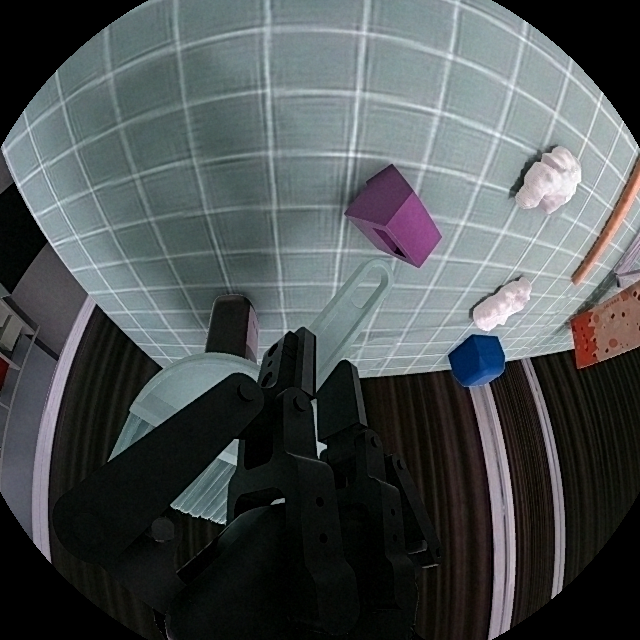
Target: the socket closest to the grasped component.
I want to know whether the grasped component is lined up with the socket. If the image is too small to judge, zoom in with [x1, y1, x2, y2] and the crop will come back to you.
[260, 210, 450, 400]
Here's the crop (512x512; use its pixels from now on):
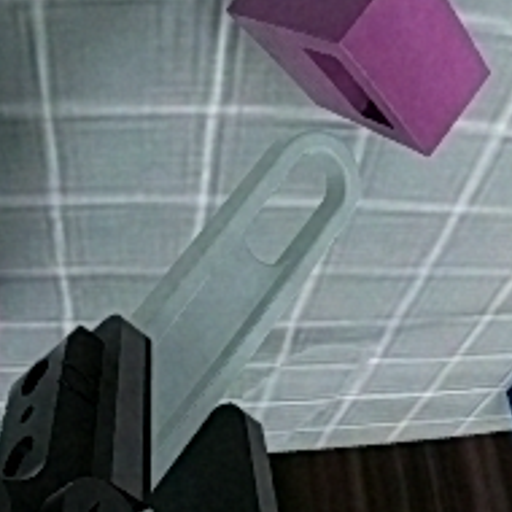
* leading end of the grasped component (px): [338, 145]
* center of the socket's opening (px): [349, 88]
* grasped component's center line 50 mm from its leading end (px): [183, 349]
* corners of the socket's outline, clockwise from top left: [298, 44], [336, 57], [396, 131], [359, 114]
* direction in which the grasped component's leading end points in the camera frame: [0.62, -0.78, 0.08]
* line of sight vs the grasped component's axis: 66°
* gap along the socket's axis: 0.0123 m
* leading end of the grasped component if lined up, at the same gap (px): [314, 133]
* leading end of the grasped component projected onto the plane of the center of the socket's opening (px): [375, 98]
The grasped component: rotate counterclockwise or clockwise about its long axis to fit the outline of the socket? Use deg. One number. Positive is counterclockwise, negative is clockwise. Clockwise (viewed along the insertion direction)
-14
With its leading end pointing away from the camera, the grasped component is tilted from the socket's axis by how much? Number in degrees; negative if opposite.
+13
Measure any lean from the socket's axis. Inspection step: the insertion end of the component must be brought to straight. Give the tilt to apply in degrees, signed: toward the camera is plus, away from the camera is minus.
13°
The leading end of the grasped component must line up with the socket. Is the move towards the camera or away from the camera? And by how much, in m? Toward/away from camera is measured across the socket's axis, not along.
Can't tell exactly from this view: probably between 0.0030 m away and 0.0130 m away. I'd look again from closer, or from another side.
